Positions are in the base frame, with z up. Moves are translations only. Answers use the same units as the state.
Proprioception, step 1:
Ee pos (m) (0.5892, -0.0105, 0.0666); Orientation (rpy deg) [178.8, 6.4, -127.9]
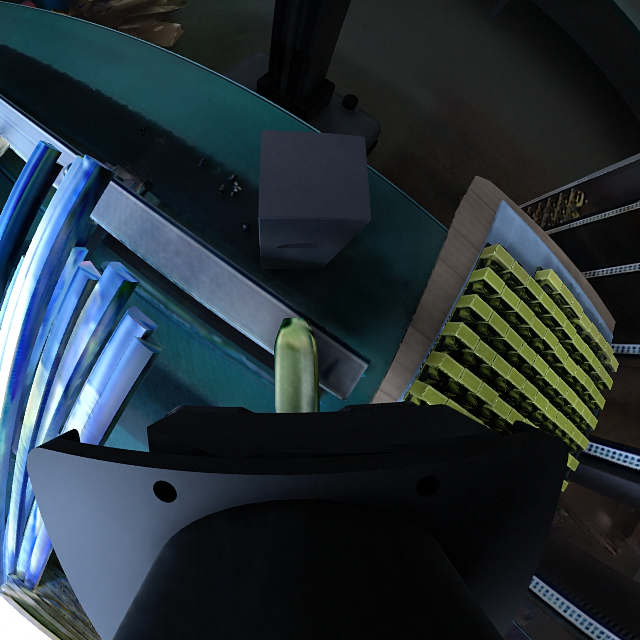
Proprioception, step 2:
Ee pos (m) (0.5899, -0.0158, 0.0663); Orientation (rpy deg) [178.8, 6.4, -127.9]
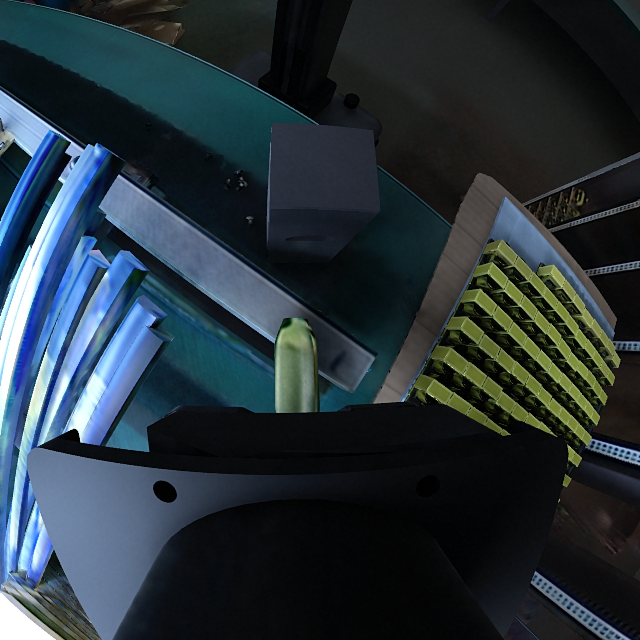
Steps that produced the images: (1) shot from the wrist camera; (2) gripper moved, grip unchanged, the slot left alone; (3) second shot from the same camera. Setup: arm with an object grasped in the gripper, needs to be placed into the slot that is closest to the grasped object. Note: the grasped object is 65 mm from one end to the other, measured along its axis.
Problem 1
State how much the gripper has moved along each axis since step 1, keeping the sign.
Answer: (0.0007, -0.0053, -0.0003)
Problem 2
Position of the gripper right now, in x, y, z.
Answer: (0.5899, -0.0158, 0.0663)
